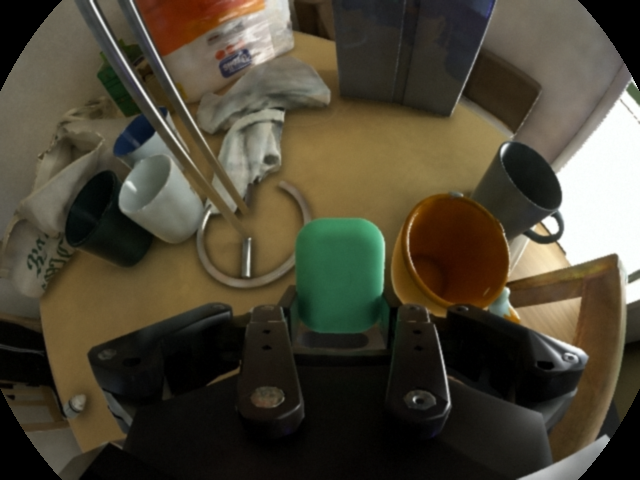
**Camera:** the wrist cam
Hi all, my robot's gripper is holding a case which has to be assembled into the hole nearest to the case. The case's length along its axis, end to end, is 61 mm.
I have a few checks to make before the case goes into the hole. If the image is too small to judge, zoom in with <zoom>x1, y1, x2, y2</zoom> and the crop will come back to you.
<zoom>170, 140, 500, 470</zoom>
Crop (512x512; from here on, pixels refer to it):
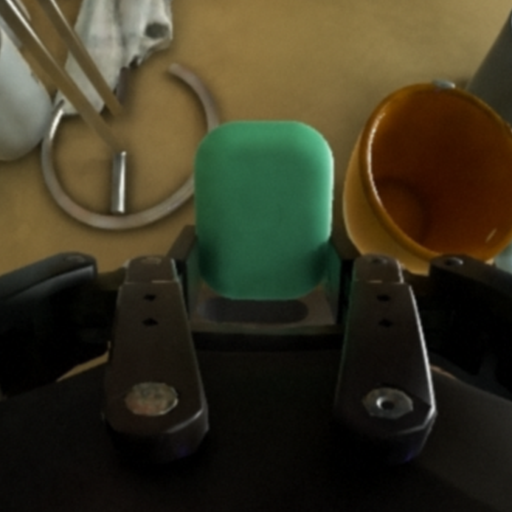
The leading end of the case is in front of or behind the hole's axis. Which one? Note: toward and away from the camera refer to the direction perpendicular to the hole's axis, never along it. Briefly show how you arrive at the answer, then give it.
Leading end at (261, 295), hole at (252, 309)
Gap along the axis ≈ 18.8 mm
Pushed straight in, it lands at (260, 340)
Its miss has a component of 30.6 px toward the viewer
Scale that way ≈ 1.19 px/mm
Offset = 30.6 / 1.19 = 25.7 mm
So: In front
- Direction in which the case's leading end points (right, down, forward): [0.01, 0.99, 0.11]
